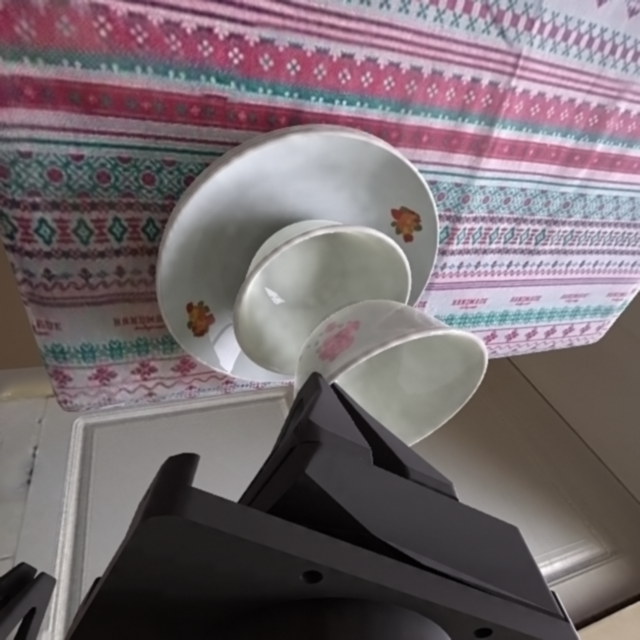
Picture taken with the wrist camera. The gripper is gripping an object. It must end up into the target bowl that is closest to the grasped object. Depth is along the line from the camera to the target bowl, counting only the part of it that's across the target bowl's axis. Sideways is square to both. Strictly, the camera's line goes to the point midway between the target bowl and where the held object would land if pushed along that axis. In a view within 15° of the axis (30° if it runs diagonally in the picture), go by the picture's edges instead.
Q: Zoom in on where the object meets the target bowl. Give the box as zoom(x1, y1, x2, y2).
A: zoom(180, 130, 570, 520)
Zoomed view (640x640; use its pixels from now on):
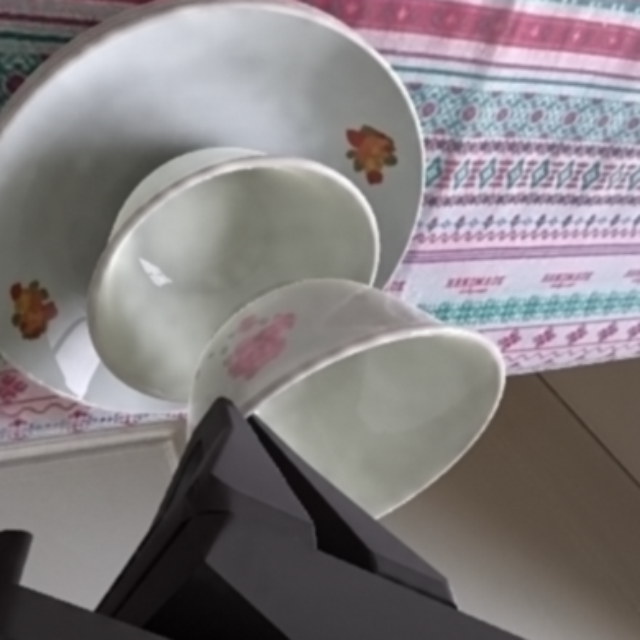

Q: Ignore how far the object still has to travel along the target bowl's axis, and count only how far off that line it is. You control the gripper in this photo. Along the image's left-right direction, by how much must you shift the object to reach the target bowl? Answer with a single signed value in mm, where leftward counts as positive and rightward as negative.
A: +4.3 mm

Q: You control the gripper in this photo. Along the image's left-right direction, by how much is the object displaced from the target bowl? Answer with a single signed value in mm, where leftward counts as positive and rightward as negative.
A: -4.3 mm

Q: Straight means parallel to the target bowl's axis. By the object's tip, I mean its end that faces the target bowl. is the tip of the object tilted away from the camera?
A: no

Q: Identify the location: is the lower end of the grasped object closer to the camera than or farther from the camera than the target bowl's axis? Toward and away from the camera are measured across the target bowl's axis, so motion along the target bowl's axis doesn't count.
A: Farther

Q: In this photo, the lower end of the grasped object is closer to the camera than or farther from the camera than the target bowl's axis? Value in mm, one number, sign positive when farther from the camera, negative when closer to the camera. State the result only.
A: +15.1
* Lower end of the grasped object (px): x=278, y=336
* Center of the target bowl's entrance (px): x=242, y=297
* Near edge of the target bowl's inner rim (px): x=183, y=190
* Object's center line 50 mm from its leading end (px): x=344, y=448
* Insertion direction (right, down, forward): [-0.32, -0.63, 0.71]
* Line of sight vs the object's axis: 53 degrees
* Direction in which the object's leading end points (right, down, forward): [-0.36, -0.66, 0.66]
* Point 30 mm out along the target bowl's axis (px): x=273, y=354
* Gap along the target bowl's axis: 11.0 mm
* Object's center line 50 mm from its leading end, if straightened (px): x=338, y=445
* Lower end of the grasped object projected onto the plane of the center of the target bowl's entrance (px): x=267, y=317
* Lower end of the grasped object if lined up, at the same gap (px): x=253, y=317
